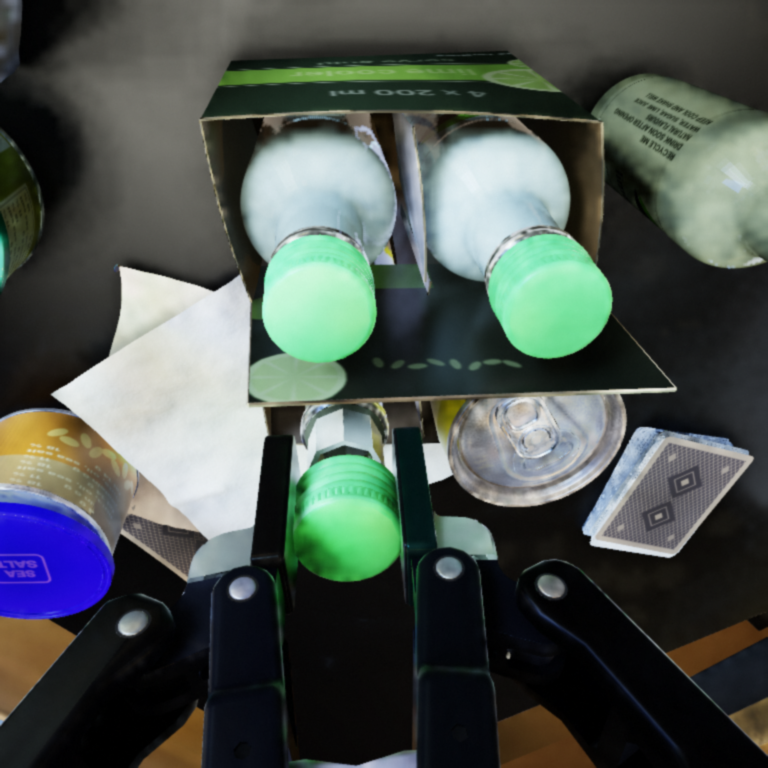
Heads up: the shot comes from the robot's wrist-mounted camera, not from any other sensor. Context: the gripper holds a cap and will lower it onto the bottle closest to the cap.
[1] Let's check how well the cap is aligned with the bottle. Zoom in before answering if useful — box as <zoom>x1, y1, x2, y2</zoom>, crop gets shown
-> <zoom>200, 350, 460, 610</zoom>
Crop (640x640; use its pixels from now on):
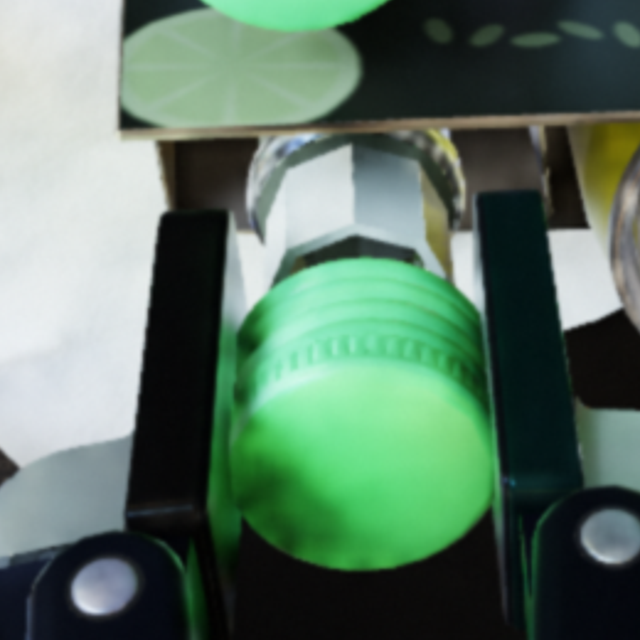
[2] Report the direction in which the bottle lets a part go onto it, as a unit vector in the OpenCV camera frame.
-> [-0.07, -0.56, 0.83]
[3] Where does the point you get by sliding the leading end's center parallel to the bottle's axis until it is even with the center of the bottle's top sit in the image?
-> [359, 267]
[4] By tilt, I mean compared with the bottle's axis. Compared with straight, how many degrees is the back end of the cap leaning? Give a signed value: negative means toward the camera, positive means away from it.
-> -5.4°
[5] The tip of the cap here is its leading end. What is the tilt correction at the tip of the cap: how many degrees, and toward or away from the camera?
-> 5.4° toward the camera
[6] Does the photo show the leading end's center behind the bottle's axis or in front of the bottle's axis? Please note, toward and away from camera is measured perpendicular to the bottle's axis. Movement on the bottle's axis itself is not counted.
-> in front
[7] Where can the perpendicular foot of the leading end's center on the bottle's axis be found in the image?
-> [363, 385]
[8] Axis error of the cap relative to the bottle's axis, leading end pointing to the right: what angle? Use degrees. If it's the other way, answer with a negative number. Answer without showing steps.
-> +0.5
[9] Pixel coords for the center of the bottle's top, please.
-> [359, 296]
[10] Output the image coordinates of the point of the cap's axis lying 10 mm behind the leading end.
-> [364, 422]
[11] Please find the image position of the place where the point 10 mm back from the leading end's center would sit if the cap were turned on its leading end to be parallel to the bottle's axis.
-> [366, 430]
